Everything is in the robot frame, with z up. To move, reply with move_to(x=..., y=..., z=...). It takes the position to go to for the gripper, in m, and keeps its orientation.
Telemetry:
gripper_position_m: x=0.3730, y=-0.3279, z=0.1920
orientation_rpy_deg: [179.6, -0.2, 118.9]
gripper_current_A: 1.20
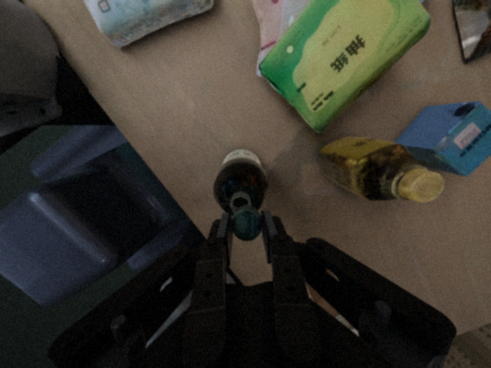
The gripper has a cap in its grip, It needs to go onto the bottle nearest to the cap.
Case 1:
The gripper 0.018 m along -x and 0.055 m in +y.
move_to(x=0.3550, y=-0.2729, z=0.1920)
